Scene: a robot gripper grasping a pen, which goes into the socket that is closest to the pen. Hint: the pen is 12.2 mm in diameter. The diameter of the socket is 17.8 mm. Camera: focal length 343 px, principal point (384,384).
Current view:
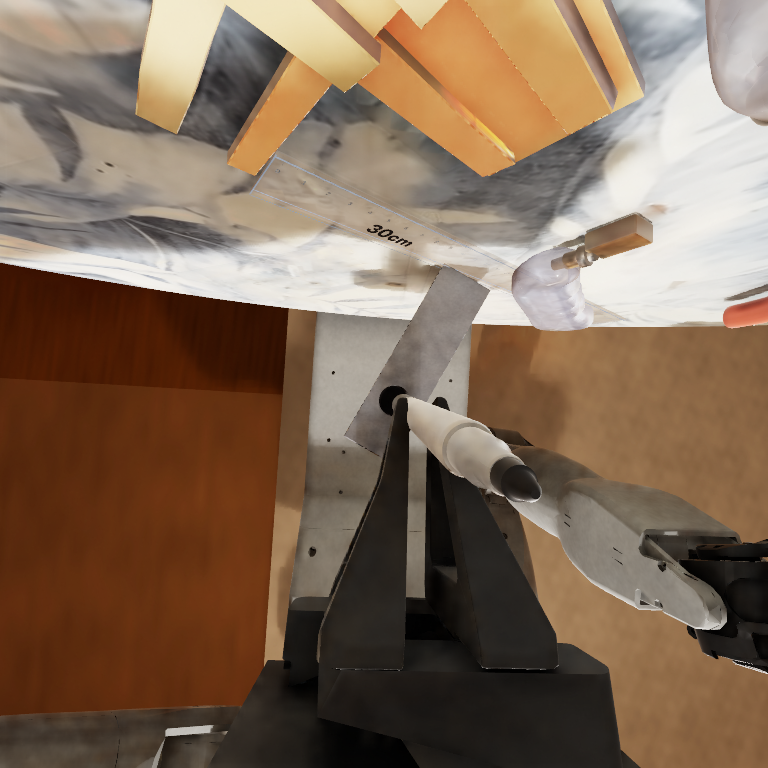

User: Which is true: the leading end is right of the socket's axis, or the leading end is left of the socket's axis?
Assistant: right
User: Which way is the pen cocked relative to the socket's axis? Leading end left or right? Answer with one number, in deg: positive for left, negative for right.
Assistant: 1
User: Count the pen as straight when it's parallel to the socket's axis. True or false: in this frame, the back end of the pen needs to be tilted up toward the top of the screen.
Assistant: True
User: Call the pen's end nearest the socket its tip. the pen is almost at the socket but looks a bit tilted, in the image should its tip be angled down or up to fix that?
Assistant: its tip should be angled down.
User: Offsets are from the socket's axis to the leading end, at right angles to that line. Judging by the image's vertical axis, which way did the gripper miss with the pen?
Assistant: Down
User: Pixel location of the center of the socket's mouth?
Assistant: (394,400)
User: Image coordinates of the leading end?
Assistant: (402,405)
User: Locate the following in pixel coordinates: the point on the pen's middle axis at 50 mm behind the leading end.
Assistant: (416,414)
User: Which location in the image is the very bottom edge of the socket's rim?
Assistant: (394,416)
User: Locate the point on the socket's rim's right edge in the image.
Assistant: (409,400)
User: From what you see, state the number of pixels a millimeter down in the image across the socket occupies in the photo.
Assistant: 1.7
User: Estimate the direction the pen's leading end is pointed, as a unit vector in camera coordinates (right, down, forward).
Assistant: [-0.06, -0.02, 1.00]
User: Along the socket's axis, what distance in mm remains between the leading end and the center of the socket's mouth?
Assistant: Hard to tell when looking along the axis: roughly 1 to 22 mm. A look from the side would help.
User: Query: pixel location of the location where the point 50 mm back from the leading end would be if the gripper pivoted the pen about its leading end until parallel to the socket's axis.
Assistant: (414,409)
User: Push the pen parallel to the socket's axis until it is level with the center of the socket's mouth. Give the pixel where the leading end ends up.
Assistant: (401,404)
